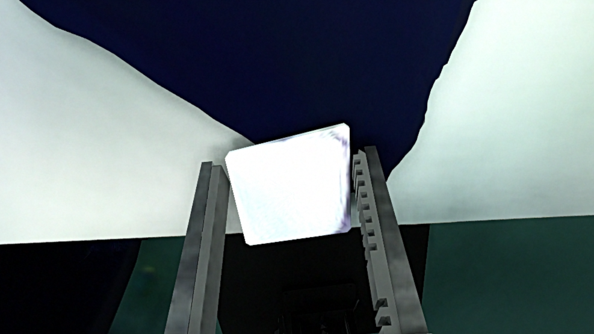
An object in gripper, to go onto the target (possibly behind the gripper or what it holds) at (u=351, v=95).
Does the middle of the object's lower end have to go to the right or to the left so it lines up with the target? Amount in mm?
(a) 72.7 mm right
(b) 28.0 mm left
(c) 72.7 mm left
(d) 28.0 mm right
d

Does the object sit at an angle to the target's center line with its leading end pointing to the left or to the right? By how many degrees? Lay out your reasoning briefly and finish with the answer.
Leading end at [293, 187]
10 mm back along its center line: [292, 201]
If it were straight, that would be at [294, 202]
The difference has a component of 1.3 px to the left
At about 3.01 px/mm, that's 1.3 / 3.01 = 0.4 mm
Its tail end leans asin(0.4 / 10) = 2° that way, so its leading end points to the right
Answer: 2° right

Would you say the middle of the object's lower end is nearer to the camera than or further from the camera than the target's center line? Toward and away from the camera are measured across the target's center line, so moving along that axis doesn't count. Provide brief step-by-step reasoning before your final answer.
Leading end at [293, 187], target at [351, 95]
Gap along the axis ≈ 3.5 mm
Pushed straight on, it lands at [292, 182]
Its miss has a component of 64.4 px further from the camera
Scale that way ≈ 2.67 px/mm
Offset = 64.4 / 2.67 = 24.1 mm
Answer: Further

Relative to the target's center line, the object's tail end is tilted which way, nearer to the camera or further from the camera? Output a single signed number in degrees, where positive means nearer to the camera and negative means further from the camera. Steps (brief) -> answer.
Leading end at [293, 187]
10 mm back along its center line: [292, 201]
If it were straight, that would be at [294, 202]
The difference has a component of 1.1 px nearer to the camera
At about 2.59 px/mm, that's 1.1 / 2.59 = 0.4 mm
Its tail end leans asin(0.4 / 10) = 2° that way, so its leading end points further from the camera
Answer: 2
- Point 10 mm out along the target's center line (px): [357, 104]
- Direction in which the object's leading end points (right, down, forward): [0.00, -0.44, 0.90]
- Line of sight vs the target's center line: 19°
